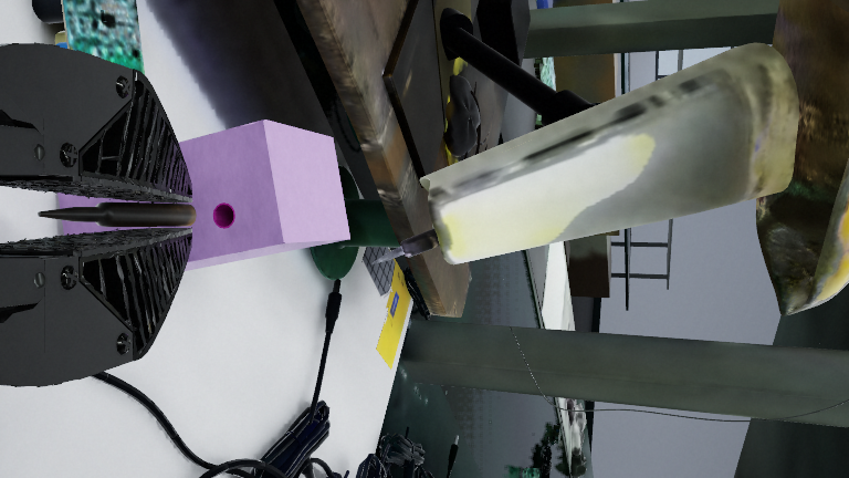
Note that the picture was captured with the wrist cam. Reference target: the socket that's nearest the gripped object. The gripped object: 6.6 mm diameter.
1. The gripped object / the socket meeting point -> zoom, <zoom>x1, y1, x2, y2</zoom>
<zoom>80, 120, 290, 330</zoom>
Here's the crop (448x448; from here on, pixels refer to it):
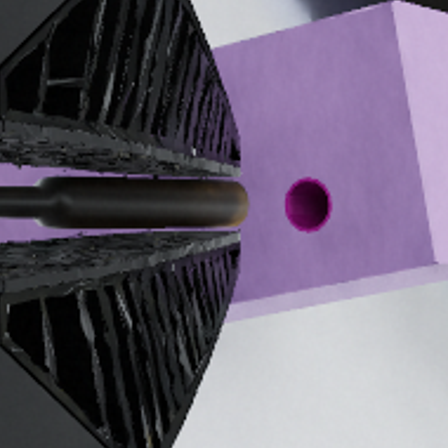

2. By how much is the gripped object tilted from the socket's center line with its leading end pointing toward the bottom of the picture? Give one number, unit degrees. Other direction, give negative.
0

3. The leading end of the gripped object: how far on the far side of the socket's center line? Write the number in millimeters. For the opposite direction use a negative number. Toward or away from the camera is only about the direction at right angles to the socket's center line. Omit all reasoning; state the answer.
-2.0

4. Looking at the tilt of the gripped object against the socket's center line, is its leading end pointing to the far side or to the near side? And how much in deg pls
13 degrees to the near side

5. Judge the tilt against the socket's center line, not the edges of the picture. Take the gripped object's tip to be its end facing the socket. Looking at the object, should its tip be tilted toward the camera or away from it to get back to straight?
away
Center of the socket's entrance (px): [308, 205]
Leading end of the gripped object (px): [233, 203]
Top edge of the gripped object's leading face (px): [233, 179]
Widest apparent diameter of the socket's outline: 48 px
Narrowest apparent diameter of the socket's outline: 41 px
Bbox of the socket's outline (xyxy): [287, 180, 329, 229]
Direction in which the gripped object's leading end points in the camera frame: [0.52, -0.02, 0.85]
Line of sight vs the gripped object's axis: 50 degrees
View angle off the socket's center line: 34 degrees
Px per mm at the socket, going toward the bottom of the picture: 6.5
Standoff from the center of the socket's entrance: 20.6 mm
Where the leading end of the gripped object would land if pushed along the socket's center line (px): [319, 204]
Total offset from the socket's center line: 2.0 mm
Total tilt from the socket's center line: 13 degrees
